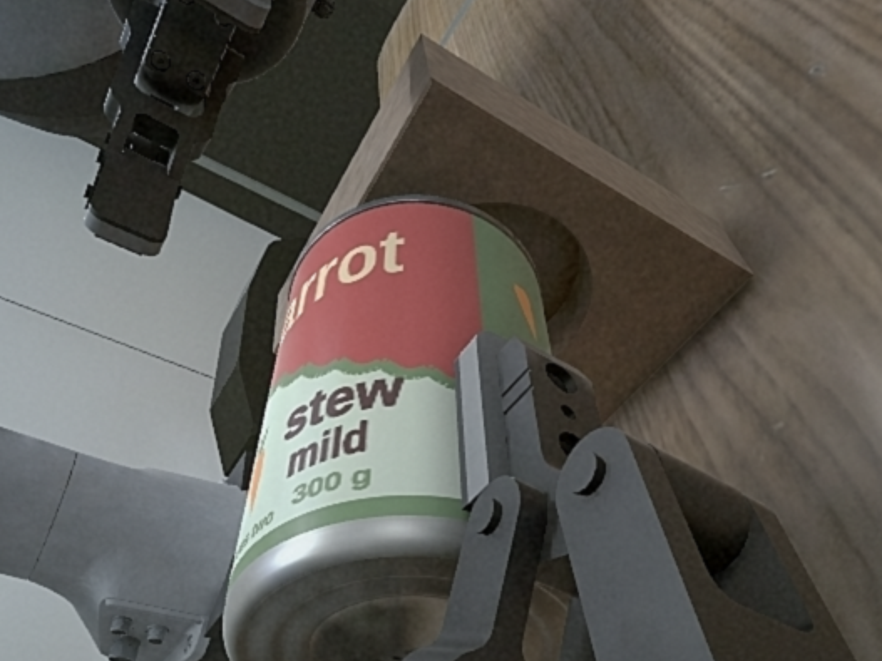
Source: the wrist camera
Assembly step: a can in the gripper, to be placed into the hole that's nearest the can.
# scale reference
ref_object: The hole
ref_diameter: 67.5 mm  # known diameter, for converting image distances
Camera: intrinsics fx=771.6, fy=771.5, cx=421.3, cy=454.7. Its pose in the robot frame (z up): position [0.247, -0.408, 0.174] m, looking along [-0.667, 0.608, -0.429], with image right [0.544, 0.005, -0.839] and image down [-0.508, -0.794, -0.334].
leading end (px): (415, 312)
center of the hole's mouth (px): (484, 303)
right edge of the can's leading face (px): (542, 294)
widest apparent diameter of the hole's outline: 219 px
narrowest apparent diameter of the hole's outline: 180 px
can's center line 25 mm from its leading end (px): (414, 373)
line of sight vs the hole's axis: 36°
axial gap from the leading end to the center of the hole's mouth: 31.8 mm
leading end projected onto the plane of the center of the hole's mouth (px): (408, 248)
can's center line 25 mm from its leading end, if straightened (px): (422, 373)
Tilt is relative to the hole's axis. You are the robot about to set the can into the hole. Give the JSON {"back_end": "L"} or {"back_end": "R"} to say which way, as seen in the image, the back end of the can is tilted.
{"back_end": "L"}
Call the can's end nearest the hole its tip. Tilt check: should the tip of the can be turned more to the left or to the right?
left
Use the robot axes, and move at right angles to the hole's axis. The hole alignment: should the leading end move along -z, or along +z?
-z
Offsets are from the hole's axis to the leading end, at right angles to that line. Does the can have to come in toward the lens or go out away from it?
out
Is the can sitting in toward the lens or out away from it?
in
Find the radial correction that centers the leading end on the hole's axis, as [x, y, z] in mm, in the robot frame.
[-4.3, -0.6, -30.6]
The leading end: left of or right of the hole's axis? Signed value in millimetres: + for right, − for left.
-19.7
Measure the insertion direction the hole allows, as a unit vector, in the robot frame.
[-0.14, 0.99, 0.00]
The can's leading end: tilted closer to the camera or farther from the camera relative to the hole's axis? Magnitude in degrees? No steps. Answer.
1° farther
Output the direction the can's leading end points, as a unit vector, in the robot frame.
[-0.10, 0.99, -0.06]
